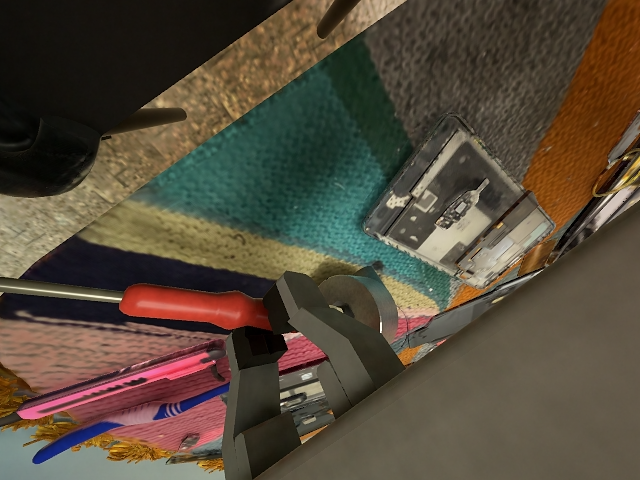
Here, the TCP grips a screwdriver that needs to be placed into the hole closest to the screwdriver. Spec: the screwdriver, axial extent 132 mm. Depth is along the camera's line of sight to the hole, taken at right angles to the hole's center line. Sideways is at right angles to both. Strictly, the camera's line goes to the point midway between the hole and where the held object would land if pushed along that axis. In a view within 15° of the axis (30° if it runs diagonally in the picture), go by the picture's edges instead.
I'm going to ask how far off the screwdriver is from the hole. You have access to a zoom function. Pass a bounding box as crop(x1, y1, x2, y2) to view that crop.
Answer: crop(290, 280, 390, 380)
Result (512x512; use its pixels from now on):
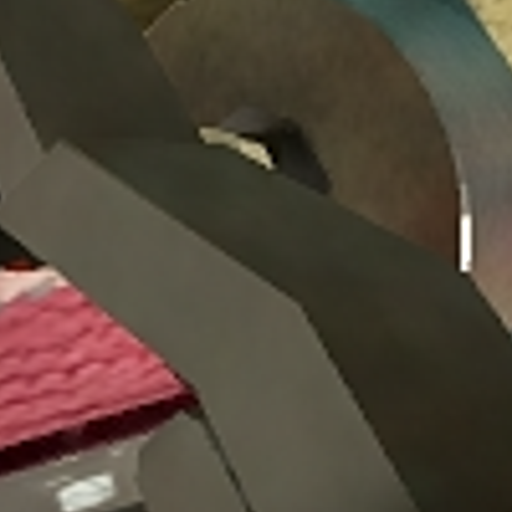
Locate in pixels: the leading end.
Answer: [229, 207]
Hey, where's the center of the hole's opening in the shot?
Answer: [258, 192]
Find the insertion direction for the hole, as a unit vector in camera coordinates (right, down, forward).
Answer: [0.62, 0.18, 0.76]
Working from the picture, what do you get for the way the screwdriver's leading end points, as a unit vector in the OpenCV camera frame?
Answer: [0.67, 0.33, 0.67]
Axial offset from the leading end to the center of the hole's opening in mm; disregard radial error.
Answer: 6 mm
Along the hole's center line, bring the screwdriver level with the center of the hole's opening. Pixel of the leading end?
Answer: [258, 201]
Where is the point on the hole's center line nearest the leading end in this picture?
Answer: [229, 198]
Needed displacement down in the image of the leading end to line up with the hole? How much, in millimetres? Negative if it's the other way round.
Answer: -1
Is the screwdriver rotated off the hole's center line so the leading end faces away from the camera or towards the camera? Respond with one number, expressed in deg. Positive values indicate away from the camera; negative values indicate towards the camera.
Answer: -2.2
